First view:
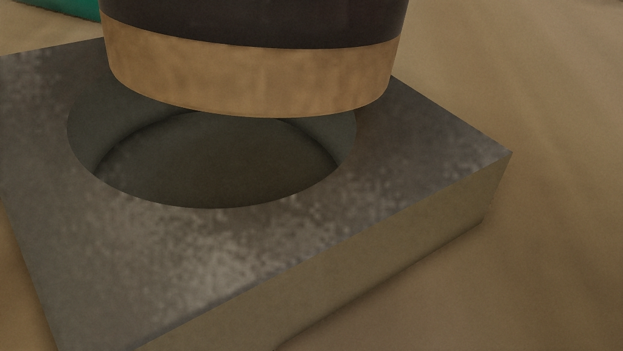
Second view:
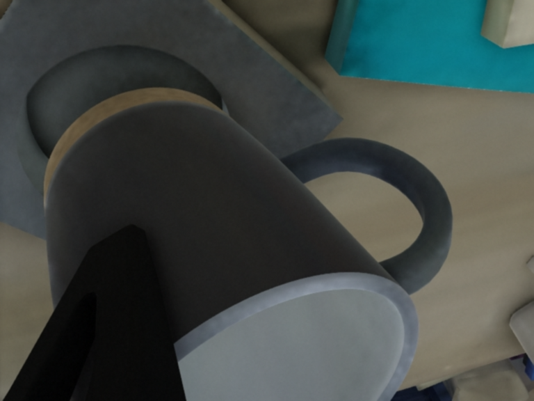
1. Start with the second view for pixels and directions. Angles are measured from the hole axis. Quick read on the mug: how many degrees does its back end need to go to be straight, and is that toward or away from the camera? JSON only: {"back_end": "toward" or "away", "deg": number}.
{"back_end": "away", "deg": 3}
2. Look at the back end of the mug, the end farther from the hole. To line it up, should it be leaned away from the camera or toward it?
Away
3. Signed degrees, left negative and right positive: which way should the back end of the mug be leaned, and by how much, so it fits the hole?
-11°
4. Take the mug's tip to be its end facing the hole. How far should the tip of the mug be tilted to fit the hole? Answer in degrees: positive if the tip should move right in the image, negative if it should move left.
+11°
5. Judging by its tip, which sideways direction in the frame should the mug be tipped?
Right
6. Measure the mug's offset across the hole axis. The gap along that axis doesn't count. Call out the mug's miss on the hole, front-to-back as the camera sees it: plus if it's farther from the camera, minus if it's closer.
+8 mm
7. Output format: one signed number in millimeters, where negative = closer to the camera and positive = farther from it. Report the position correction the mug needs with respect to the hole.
-8
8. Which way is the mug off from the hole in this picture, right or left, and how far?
Right, 7 mm
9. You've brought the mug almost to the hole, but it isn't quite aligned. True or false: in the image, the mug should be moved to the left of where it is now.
True
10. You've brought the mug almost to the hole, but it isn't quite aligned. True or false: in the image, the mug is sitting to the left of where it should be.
False
